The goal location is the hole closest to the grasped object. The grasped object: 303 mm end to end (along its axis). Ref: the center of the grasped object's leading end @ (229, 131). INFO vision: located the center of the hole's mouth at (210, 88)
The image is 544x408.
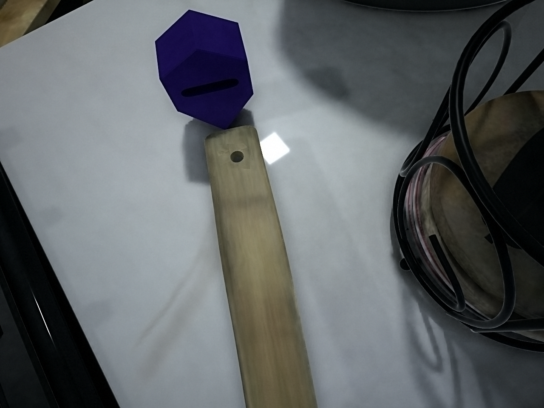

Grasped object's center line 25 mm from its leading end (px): (237, 173)
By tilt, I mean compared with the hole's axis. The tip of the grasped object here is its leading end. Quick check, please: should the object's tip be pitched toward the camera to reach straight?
Yes
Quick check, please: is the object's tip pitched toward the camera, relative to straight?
No
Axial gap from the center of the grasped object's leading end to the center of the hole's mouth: 1.64 cm
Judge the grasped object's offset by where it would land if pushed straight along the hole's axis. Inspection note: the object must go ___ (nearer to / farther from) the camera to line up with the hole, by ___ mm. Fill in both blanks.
Nearer to, 13.9 mm
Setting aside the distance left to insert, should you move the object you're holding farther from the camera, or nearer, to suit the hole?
Nearer
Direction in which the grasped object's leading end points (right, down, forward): [-0.21, -0.86, 0.46]
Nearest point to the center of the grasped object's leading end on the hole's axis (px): (215, 116)
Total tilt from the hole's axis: 6.8 degrees
